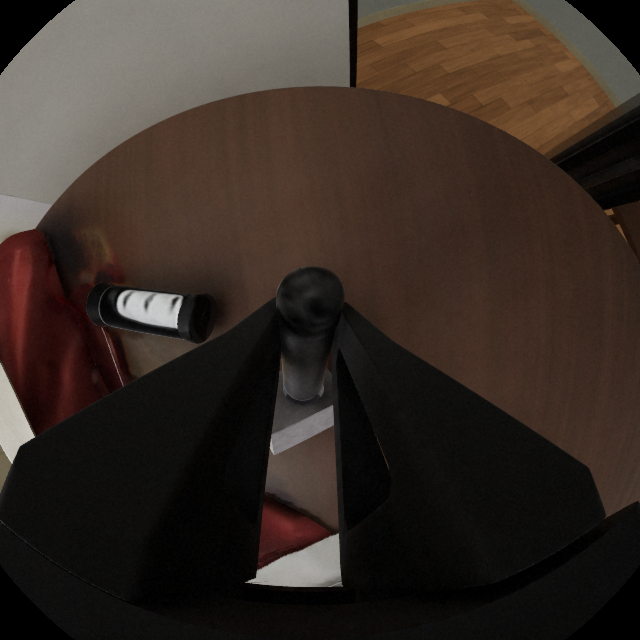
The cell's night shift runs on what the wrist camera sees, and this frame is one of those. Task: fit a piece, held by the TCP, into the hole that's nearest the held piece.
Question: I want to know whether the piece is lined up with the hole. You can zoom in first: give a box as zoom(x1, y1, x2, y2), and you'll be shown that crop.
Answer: zoom(190, 240, 400, 450)
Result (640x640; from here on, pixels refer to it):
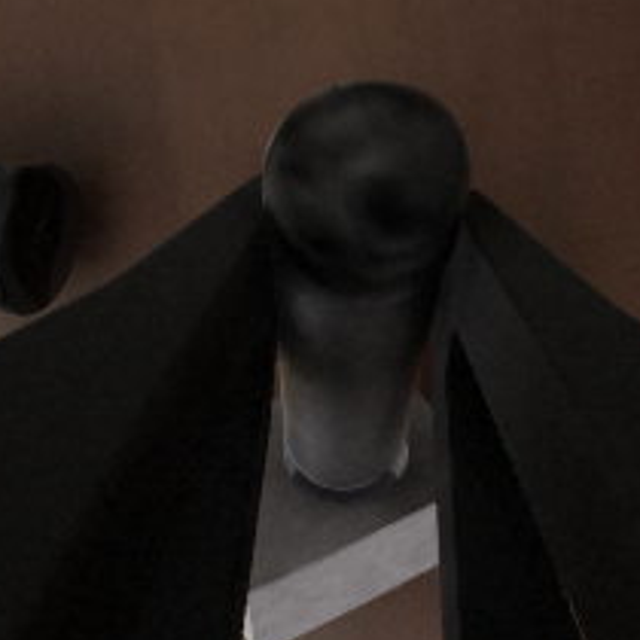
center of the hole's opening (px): (345, 451)
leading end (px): (342, 445)
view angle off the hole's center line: 36 degrees
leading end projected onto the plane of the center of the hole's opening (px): (341, 451)
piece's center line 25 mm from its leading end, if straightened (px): (348, 317)
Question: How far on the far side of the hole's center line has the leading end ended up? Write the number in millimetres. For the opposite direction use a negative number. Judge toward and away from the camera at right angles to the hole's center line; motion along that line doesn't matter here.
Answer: 0
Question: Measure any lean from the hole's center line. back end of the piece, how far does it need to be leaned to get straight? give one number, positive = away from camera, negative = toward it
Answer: +13°
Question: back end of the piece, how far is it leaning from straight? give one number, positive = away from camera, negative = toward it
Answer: -13°
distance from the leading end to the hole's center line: 1 mm
